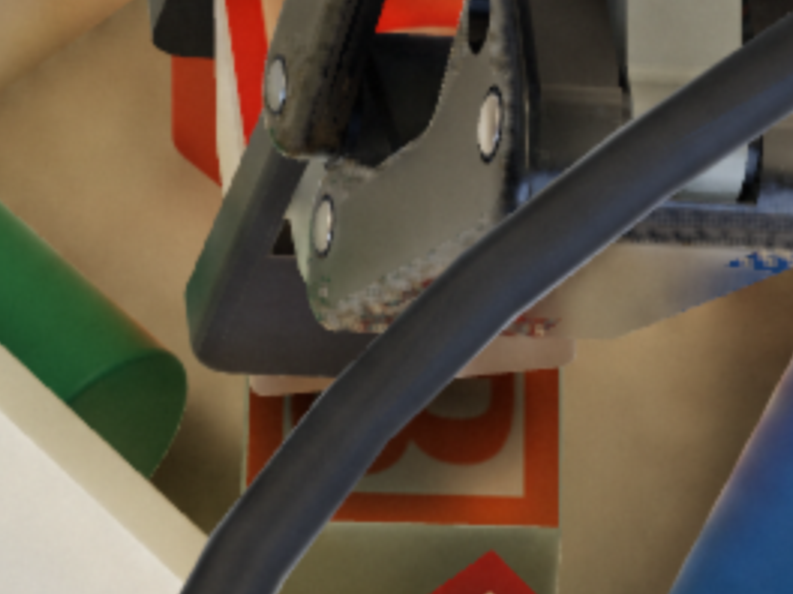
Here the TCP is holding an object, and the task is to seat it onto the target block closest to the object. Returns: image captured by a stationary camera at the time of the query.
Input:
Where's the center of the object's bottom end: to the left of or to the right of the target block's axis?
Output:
left

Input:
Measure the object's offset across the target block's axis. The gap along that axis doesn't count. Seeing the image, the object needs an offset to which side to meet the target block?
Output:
The right

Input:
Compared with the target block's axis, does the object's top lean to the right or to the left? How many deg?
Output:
0.4 deg left
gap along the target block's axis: 6.0 mm
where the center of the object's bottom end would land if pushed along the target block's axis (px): [392, 290]
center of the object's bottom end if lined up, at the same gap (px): [405, 357]

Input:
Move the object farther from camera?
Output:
No

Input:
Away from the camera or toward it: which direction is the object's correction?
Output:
Toward the camera.
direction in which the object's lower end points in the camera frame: [0.00, 0.55, 0.84]

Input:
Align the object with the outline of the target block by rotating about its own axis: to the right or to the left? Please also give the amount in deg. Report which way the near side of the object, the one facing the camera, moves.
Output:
8.2 deg left

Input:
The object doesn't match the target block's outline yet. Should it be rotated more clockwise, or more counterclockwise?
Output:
It should be rotated more clockwise.

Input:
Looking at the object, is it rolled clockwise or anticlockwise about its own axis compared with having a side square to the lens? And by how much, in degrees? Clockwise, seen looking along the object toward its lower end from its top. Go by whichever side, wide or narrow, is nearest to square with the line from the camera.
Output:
8.8 deg anticlockwise
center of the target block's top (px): [404, 392]
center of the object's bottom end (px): [394, 254]
